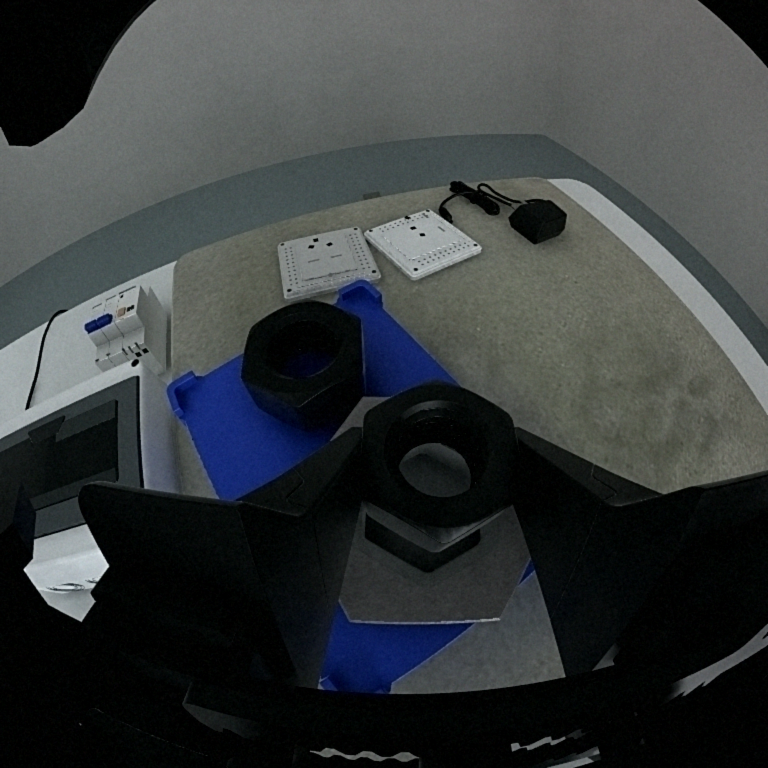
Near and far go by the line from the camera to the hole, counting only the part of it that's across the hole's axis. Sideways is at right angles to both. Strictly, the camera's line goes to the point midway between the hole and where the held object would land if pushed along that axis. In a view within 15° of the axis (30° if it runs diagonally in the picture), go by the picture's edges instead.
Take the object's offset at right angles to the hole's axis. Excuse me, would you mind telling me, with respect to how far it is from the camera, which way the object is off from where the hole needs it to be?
Too far from the camera
